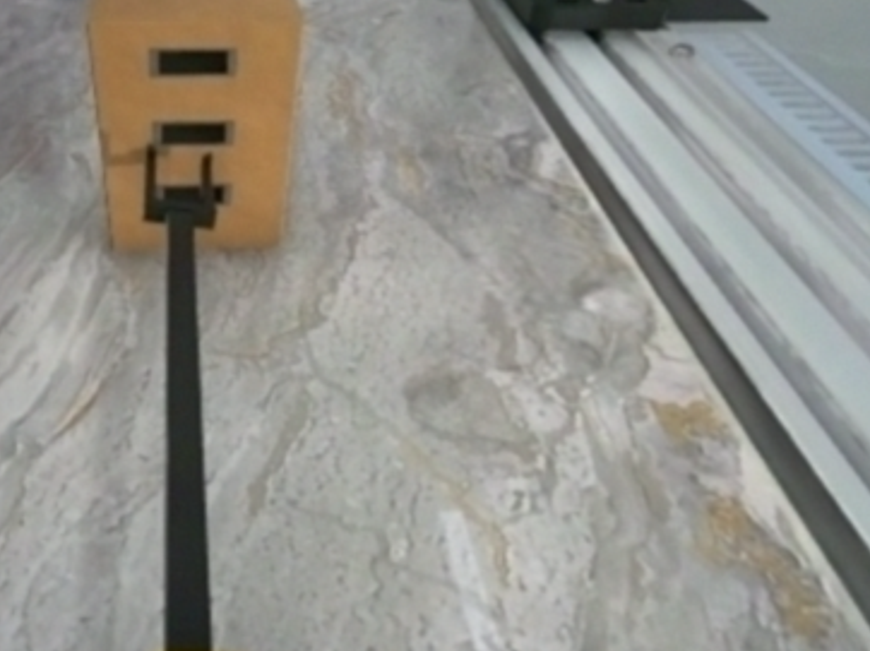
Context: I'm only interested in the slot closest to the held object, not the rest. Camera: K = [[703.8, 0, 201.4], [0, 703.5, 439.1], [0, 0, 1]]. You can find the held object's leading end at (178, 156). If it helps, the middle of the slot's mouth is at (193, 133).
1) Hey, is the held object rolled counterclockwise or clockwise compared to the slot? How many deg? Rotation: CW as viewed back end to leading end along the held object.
clockwise, 9 deg

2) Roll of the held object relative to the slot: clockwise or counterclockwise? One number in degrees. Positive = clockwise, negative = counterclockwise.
9

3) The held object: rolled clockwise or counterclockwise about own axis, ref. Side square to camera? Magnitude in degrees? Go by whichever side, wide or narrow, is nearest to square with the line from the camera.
clockwise, 9 deg

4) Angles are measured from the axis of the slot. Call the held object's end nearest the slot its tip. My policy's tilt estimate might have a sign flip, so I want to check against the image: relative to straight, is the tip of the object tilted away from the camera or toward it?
The tip is tilted away from the camera.

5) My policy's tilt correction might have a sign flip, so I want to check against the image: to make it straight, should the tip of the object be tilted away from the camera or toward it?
The tip should be tilted toward the camera.

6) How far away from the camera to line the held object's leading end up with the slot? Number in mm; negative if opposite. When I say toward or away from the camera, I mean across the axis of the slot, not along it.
-1

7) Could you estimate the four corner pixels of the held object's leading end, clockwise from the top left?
(147, 142), (212, 151), (209, 170), (145, 161)

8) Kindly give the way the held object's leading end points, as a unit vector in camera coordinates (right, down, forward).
[-0.03, -0.75, 0.67]

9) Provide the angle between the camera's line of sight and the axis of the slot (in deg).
27 deg

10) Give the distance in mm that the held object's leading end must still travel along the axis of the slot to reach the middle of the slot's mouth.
11 mm

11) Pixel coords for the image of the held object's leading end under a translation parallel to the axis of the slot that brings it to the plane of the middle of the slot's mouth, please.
(178, 138)
